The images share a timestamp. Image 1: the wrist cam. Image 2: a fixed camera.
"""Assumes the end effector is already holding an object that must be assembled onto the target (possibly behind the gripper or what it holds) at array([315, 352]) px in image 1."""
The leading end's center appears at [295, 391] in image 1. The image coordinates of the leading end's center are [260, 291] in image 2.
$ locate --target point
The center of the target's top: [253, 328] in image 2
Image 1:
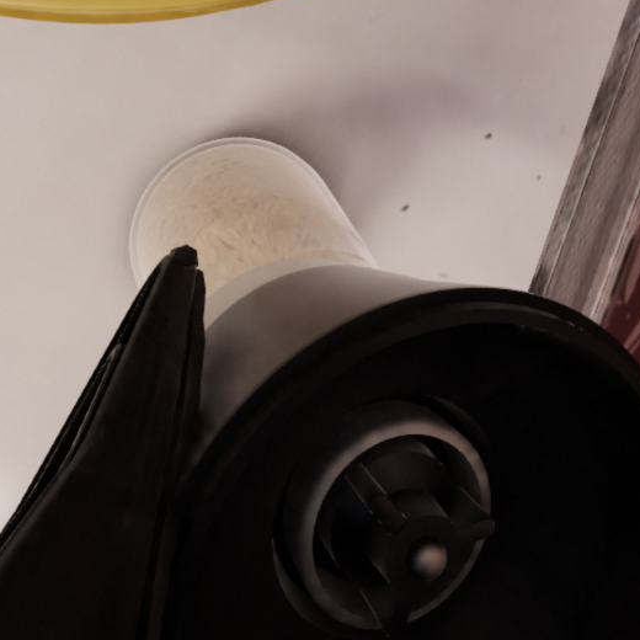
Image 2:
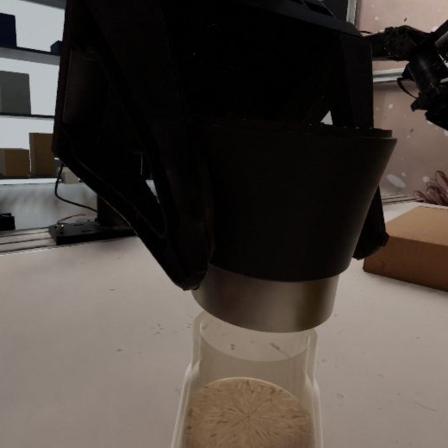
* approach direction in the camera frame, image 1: [-0.31, -0.13, 0.94]
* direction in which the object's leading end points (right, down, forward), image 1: [-0.34, -0.06, 0.94]
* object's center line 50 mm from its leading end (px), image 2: [278, 141]
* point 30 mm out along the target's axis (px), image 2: [259, 238]
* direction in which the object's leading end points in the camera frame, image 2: [-0.07, 0.96, 0.26]
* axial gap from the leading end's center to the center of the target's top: 9.9 mm
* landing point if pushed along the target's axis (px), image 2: [258, 319]
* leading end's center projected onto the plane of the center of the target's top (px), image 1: [281, 366]
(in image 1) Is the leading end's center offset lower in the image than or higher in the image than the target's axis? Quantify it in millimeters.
lower, 1.8 mm
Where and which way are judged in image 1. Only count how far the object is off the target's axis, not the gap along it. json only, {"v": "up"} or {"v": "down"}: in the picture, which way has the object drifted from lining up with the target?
{"v": "down"}
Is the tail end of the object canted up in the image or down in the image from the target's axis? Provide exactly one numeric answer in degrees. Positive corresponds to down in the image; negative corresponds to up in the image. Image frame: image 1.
-4
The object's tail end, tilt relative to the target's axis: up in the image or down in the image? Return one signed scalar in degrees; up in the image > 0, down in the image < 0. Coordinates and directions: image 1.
4
